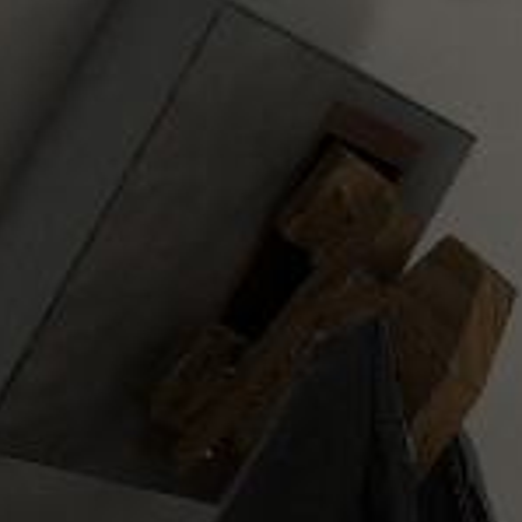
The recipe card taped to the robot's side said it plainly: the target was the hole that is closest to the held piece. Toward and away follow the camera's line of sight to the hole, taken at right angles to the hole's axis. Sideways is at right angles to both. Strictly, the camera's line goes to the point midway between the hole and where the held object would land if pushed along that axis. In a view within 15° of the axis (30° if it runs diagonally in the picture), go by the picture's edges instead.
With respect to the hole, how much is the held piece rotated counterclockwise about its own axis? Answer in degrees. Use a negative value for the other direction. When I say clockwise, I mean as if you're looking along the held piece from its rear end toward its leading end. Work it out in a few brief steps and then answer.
Across its leading end, its midline runs from (162, 409) to (361, 159)
Matched to the hole, that would run from (183, 417) to (343, 148)
So it's rolled about 9° clockwise
Answer: -9
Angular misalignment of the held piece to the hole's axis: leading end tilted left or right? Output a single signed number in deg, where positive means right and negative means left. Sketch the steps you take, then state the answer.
Leading end at (262, 283)
10 mm back along its center line: (285, 319)
If it were straight, that would be at (287, 317)
The difference has a component of 3.1 px left
At about 7.53 px/mm, that's 3.1 / 7.53 = 0.4 mm
Its rear end leans asin(0.4 / 10) = 2° that way, so its leading end points right
Answer: +2
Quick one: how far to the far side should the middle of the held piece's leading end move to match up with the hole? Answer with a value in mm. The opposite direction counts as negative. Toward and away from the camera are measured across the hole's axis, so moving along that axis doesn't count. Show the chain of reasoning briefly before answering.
Leading end at (262, 283), hole at (283, 294)
Gap along the axis ≈ 3.4 mm
Pushed straight in, it lands at (254, 272)
Its miss has a component of 34.6 px to the near side
Scale that way ≈ 5.53 px/mm
Offset = 34.6 / 5.53 = 6.3 mm
Answer: +6.3
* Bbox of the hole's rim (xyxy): [159, 131, 401, 449]
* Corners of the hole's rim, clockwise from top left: (326, 131), (401, 169), (242, 449), (159, 426)
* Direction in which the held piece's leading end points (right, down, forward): [-0.39, -0.26, 0.88]
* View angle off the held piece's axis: 35 deg
